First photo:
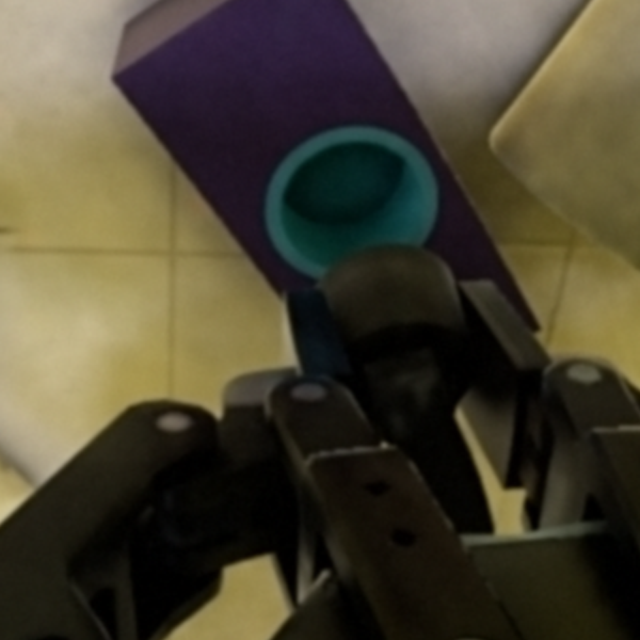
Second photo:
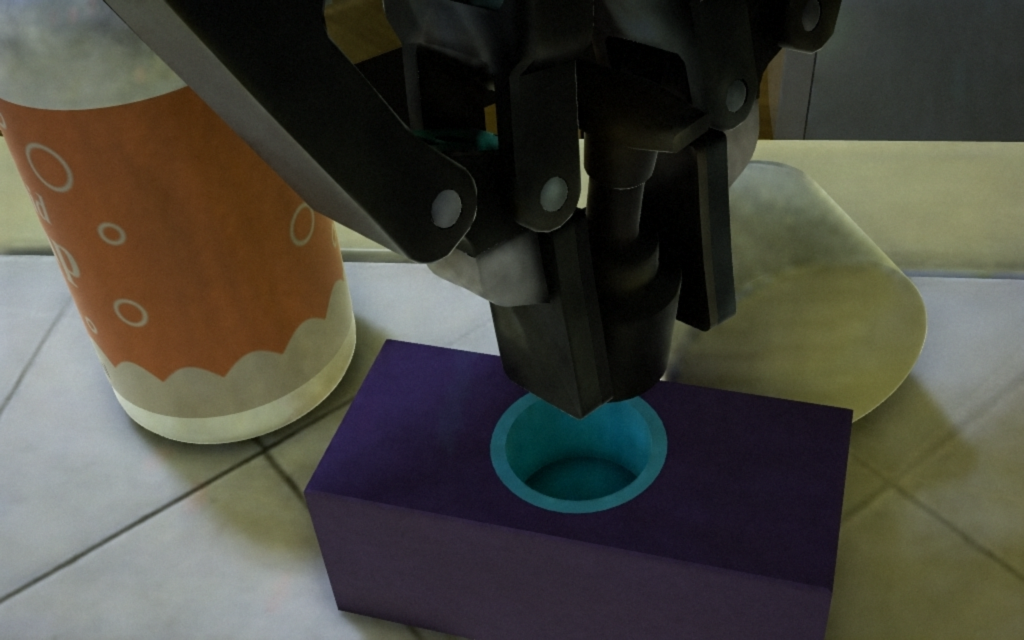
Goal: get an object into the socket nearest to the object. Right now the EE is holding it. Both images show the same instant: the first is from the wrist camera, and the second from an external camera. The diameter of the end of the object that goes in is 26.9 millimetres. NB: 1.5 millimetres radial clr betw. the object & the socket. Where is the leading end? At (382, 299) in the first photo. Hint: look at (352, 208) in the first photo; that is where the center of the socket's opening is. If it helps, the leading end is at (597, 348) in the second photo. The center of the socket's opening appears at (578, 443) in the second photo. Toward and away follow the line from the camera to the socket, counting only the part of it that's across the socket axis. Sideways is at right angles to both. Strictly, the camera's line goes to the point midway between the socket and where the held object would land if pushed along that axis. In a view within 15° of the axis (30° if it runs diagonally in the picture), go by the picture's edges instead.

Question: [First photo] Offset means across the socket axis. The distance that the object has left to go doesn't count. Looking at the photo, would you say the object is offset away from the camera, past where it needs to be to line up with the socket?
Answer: Yes
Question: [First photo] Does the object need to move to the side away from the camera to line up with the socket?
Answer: No
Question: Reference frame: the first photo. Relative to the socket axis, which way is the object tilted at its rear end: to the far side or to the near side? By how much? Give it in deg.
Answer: 9° to the far side
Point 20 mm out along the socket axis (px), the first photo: (367, 255)
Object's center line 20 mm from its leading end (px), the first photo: (403, 376)
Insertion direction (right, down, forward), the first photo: [0.01, -0.53, 0.85]
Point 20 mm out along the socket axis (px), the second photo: (574, 371)
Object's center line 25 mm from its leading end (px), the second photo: (612, 249)
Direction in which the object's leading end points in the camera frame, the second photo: [-0.05, 0.68, 0.73]
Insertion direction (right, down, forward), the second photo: [0.07, 0.75, 0.66]
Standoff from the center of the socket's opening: 28 mm
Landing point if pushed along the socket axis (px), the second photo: (600, 450)
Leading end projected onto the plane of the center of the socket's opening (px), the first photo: (359, 227)
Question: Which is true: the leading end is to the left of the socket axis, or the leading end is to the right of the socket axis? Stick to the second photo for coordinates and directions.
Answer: Right
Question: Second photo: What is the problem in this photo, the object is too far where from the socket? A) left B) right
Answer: B
